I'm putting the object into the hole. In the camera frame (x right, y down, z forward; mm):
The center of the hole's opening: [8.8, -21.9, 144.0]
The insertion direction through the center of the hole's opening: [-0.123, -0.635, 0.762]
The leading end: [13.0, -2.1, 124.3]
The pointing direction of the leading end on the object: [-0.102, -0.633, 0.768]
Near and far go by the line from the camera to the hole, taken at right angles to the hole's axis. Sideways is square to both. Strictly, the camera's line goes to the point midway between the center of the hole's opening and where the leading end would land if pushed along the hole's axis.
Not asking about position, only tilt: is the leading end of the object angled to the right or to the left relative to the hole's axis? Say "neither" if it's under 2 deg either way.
neither
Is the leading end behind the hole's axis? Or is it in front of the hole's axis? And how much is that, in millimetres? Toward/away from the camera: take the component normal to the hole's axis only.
Behind, 3 mm
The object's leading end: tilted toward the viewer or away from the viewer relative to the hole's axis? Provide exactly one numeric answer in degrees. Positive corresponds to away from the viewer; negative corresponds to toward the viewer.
+1
